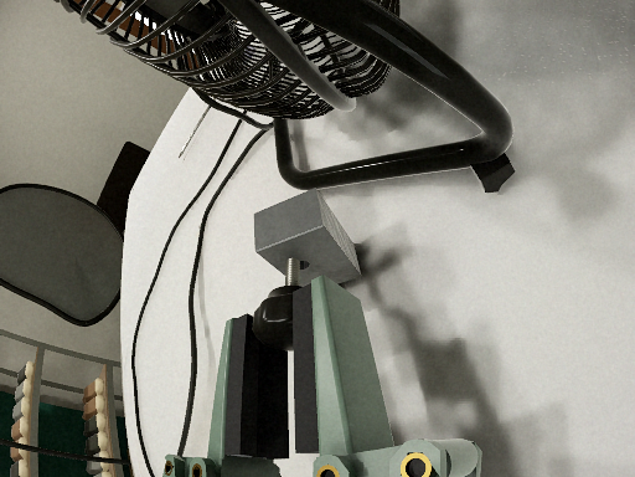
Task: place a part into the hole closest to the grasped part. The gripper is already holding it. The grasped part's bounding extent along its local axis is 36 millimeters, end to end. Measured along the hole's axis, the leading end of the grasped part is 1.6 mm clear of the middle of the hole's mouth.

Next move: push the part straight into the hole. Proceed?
Not yet. Tilt the part's back end 6.4° right and 8.4° farther from the camera, pivoting on its leading end. Move the part 3.1 mm right and 6.1 mm farther from the camera. Then push it straight in.
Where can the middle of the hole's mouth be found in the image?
x=300, y=265
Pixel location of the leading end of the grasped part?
x=292, y=262
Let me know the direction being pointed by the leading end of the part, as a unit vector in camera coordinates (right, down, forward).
[-0.03, -0.73, 0.68]
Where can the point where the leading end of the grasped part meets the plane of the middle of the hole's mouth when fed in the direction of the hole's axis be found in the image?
x=292, y=259
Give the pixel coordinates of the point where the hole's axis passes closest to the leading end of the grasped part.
x=301, y=268
